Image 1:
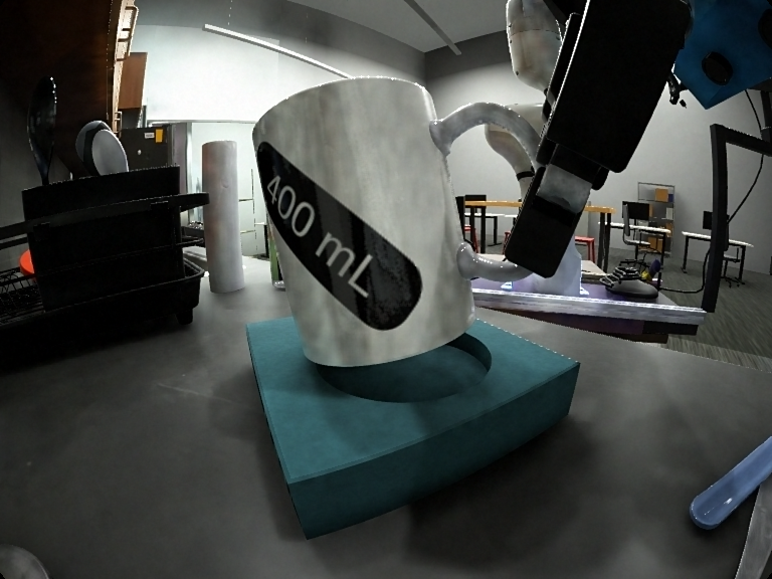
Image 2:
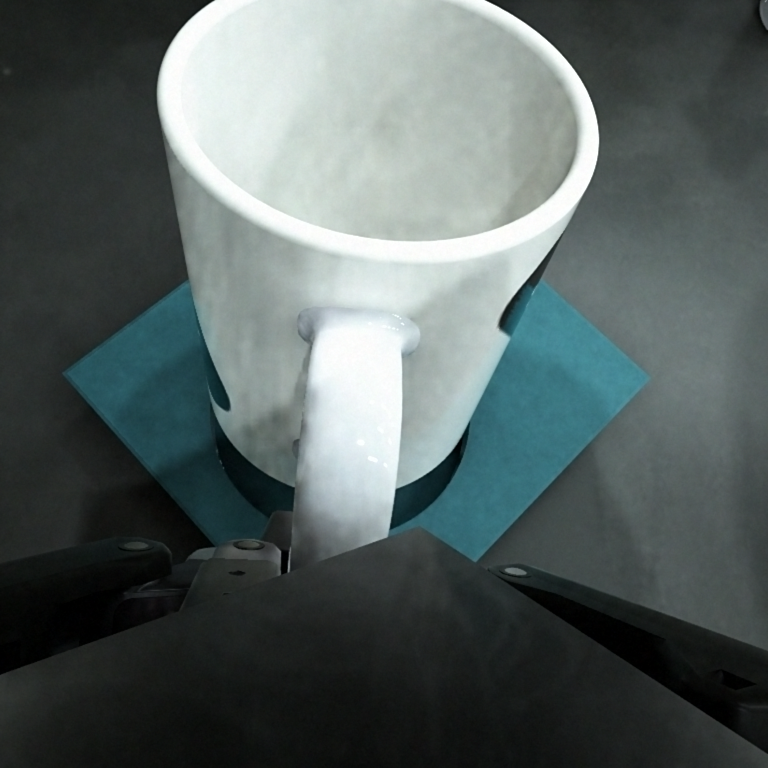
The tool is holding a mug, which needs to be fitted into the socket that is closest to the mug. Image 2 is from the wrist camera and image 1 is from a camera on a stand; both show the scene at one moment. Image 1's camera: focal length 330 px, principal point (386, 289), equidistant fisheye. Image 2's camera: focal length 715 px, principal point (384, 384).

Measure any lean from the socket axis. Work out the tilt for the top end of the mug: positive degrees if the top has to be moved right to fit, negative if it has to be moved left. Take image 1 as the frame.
+11°
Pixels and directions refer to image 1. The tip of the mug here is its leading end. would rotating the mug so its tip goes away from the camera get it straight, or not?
yes
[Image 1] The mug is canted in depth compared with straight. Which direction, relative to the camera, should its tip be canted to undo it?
Away from the camera
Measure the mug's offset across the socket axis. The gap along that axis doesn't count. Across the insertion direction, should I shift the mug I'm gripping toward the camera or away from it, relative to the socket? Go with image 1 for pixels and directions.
I should shift it toward the camera.
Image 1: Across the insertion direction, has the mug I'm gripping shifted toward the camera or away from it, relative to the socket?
It has shifted away from the camera.
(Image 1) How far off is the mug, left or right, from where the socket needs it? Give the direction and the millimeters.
6.8 mm left
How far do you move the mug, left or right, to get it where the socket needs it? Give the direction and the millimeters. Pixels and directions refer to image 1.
6.8 mm right
